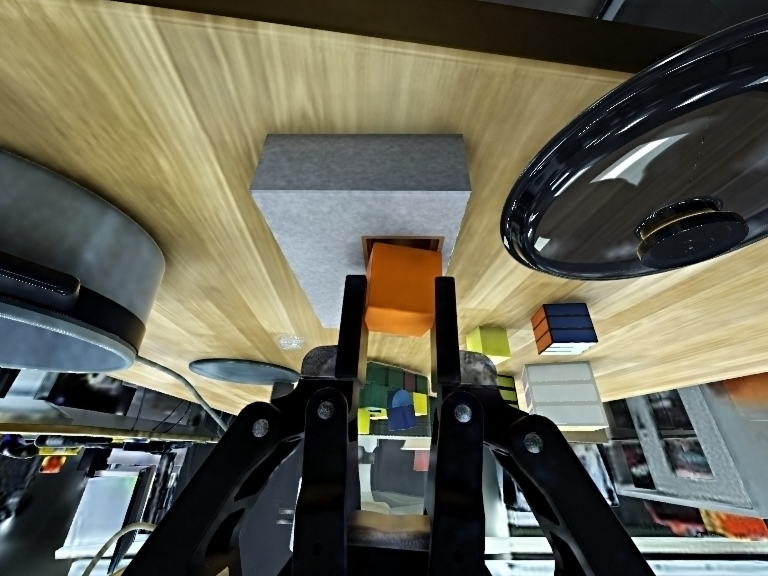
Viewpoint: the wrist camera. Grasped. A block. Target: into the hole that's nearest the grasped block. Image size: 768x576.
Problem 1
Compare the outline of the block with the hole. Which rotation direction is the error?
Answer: Clockwise
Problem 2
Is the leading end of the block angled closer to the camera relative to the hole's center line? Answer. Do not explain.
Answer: yes
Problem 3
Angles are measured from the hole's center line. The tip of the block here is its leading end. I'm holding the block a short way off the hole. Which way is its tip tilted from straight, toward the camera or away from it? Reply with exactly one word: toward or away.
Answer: toward
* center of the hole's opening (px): (401, 259)
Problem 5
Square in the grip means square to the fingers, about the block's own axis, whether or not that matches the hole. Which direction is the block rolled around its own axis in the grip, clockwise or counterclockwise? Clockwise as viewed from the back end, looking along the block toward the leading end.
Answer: clockwise
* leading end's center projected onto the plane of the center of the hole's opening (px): (400, 259)
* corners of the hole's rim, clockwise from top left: (366, 238), (439, 239), (430, 277), (370, 276)
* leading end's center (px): (400, 263)
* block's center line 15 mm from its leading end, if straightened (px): (400, 296)
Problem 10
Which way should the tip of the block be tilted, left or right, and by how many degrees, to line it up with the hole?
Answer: Left, 2 degrees
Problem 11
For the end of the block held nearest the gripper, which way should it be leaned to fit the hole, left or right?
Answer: right
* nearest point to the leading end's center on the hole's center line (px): (401, 263)
